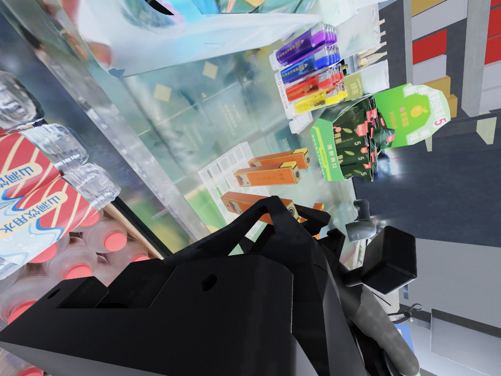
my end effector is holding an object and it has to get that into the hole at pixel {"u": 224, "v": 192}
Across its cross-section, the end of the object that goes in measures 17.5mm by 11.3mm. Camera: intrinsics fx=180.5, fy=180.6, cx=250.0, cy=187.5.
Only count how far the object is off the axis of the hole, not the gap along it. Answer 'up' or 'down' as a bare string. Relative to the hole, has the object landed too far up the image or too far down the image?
down
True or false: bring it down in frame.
False
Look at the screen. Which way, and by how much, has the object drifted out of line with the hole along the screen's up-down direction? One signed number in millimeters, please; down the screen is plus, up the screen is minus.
+9.0 mm
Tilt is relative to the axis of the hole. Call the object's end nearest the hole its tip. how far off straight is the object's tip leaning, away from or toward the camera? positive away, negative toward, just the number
+11.5°
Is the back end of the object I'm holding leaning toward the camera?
Yes.
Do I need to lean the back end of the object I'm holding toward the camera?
No.
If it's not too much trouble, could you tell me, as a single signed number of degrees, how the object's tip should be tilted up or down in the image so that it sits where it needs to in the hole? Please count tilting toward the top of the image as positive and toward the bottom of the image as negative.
-5.3°
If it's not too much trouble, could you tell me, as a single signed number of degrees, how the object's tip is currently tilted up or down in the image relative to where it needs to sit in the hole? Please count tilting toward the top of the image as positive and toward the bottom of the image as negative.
+5.3°
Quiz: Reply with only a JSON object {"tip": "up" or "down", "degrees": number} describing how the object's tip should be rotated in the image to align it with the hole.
{"tip": "down", "degrees": 5.3}
